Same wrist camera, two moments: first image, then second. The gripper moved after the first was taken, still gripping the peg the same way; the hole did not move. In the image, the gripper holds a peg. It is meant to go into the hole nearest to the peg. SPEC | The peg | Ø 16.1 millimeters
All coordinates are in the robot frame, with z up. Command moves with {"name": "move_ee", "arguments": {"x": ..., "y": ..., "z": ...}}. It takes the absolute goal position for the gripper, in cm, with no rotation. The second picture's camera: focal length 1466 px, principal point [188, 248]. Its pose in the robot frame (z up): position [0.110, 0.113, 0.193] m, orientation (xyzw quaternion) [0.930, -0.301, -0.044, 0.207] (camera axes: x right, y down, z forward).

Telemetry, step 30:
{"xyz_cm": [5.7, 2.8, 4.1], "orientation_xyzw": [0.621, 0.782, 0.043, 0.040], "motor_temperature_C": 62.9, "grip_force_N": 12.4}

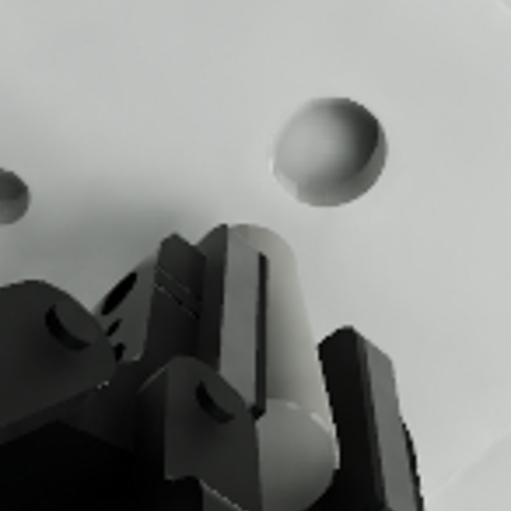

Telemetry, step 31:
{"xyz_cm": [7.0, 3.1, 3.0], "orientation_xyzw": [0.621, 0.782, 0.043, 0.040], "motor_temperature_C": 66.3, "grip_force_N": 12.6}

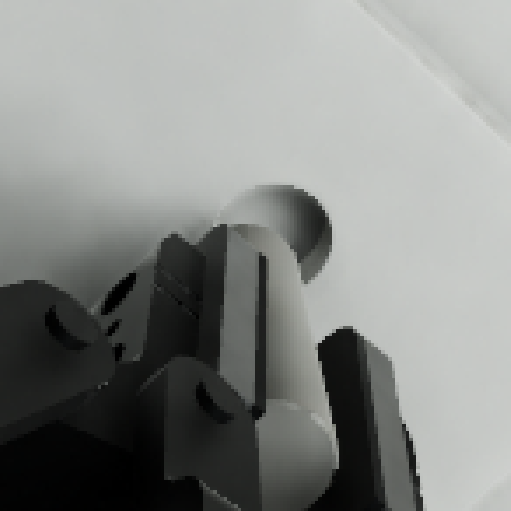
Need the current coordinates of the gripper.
[7.0, 3.1, 3.0]

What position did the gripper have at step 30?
[5.7, 2.8, 4.1]
